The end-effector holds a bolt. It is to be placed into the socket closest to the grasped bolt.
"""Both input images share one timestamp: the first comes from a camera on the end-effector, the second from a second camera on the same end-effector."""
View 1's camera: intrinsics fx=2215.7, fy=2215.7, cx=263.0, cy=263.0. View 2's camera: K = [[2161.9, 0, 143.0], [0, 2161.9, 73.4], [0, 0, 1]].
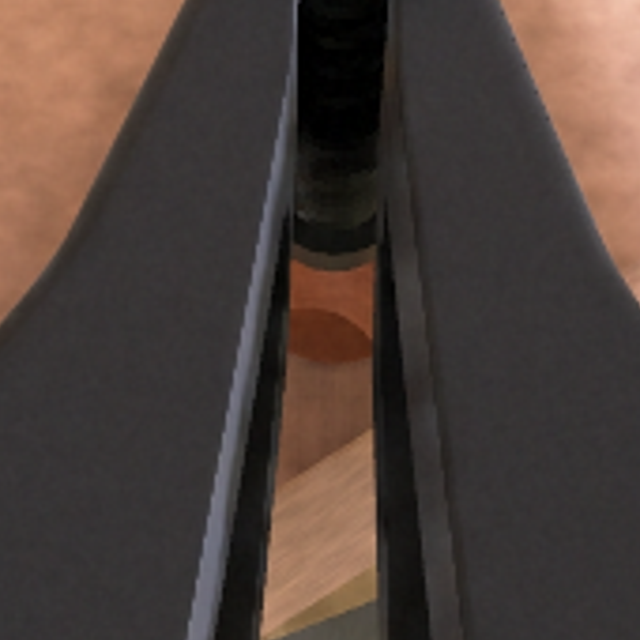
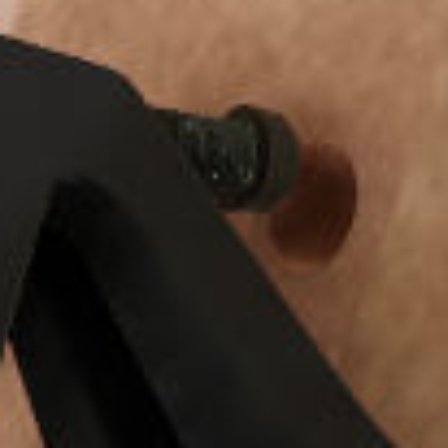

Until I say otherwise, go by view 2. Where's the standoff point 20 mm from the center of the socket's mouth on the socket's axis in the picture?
(110, 155)
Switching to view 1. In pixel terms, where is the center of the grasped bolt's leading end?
(333, 221)
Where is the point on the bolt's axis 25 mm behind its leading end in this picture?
(342, 7)
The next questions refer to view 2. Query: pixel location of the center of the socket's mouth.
(312, 205)
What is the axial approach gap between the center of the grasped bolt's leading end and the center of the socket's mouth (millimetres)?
2.2 mm
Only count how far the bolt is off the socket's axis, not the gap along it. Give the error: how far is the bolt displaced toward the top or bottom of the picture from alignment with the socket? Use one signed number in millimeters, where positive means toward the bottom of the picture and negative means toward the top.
-2.4 mm
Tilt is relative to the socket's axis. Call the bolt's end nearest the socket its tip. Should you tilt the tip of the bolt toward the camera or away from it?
away
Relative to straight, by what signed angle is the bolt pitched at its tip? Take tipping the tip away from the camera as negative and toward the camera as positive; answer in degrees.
+3°
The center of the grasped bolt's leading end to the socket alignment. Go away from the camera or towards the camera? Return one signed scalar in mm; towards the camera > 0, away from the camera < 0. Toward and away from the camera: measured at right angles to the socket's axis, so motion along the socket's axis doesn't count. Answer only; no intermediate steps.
2.6
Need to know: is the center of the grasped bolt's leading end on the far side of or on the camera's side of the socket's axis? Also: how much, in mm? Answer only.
far side, 2.6 mm
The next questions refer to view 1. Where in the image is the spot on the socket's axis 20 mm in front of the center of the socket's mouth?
(369, 131)
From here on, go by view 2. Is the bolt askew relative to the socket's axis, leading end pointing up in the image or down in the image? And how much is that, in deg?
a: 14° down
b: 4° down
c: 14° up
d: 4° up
d
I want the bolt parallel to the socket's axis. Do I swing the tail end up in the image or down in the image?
up
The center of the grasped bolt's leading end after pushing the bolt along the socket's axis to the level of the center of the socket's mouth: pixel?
(299, 170)
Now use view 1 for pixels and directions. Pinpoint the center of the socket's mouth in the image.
(331, 287)
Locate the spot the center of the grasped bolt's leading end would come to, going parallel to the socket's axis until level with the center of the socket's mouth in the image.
(330, 237)
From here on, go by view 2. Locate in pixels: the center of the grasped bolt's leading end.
(278, 165)
